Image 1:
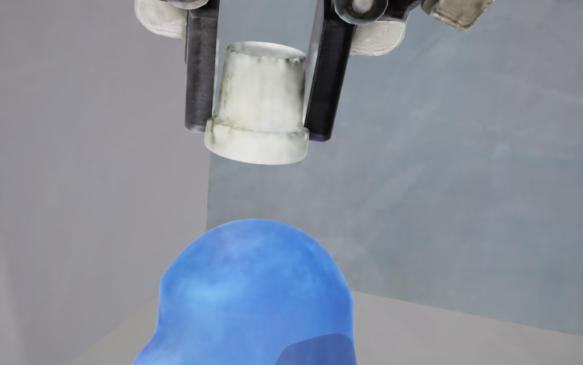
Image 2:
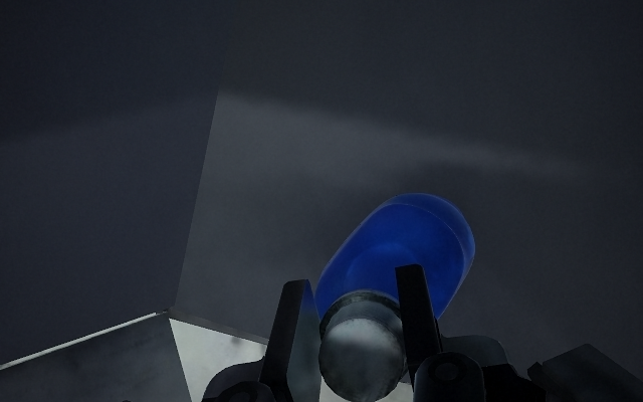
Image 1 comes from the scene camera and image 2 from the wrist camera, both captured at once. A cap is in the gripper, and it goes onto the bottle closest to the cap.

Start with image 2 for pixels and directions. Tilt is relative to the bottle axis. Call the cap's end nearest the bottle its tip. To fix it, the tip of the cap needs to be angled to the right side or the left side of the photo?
It needs to be angled to the right side.
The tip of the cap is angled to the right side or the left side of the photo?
It is angled to the left side.
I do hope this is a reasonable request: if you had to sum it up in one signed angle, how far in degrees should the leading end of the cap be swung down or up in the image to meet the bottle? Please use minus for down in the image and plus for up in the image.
-2°
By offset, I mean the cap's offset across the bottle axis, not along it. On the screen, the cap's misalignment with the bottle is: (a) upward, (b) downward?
(b) downward
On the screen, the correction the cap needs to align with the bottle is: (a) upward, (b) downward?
(a) upward
